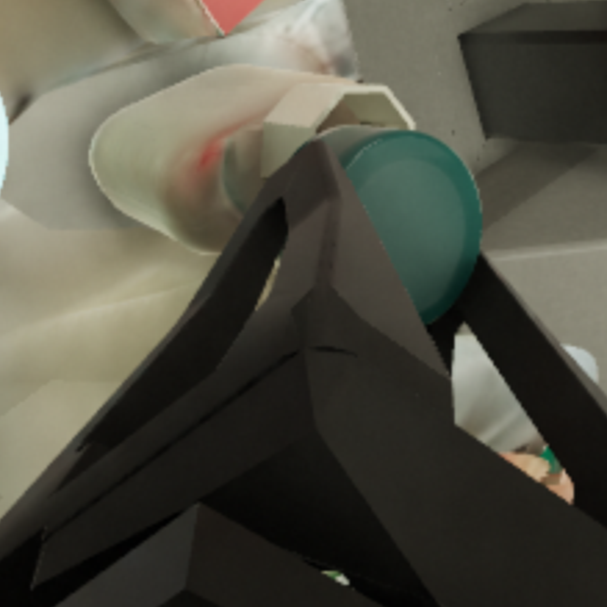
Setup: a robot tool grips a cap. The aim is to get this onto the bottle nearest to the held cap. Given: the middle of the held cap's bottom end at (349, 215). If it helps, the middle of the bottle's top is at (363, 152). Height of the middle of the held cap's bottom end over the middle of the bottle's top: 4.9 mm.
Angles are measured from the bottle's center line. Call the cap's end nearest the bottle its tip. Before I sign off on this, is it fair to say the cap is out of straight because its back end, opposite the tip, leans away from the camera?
No
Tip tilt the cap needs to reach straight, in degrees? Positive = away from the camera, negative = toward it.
-8°
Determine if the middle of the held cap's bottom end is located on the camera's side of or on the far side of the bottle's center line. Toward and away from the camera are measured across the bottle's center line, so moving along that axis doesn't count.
Camera's side
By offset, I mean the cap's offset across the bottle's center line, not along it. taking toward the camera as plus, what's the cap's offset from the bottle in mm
+5 mm
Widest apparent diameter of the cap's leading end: 187 px
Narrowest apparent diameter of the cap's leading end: 154 px
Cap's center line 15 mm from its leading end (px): (388, 225)
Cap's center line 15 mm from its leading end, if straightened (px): (397, 226)
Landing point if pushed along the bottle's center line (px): (335, 211)
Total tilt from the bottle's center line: 8°
